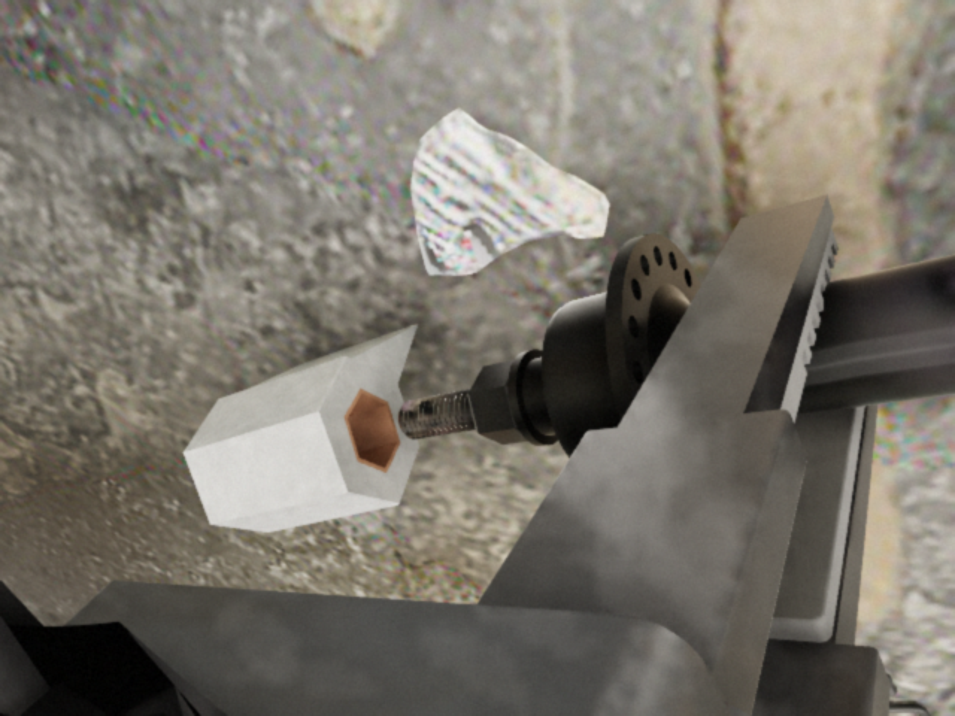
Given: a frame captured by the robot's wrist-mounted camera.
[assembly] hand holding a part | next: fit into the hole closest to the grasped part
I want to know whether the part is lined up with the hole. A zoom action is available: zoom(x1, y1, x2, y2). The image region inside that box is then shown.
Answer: zoom(270, 190, 680, 600)
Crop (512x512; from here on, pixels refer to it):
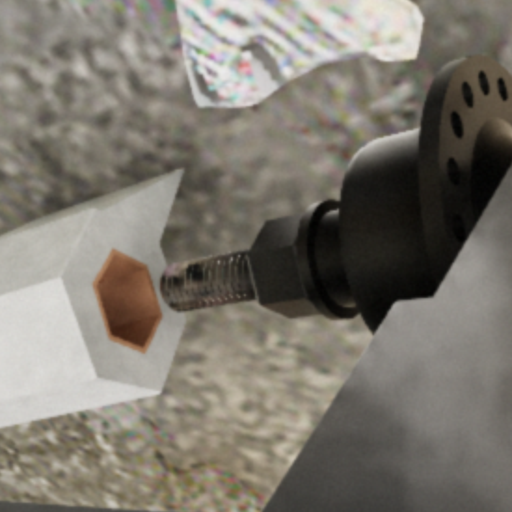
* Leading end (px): (173, 288)
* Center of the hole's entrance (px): (129, 300)
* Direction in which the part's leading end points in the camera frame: [-0.80, 0.18, 0.57]
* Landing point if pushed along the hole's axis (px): (140, 297)
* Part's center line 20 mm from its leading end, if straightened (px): (284, 257)
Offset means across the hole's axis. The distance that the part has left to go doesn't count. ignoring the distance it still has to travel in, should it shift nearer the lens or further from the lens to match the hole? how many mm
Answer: nearer the lens, 3 mm
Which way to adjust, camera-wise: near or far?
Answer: Near.
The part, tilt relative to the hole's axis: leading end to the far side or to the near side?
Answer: Far side
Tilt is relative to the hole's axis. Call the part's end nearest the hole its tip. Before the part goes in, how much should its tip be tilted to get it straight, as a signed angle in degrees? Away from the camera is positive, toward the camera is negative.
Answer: -7.0°
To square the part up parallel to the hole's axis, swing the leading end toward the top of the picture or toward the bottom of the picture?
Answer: Down
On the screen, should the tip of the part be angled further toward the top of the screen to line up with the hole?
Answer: No
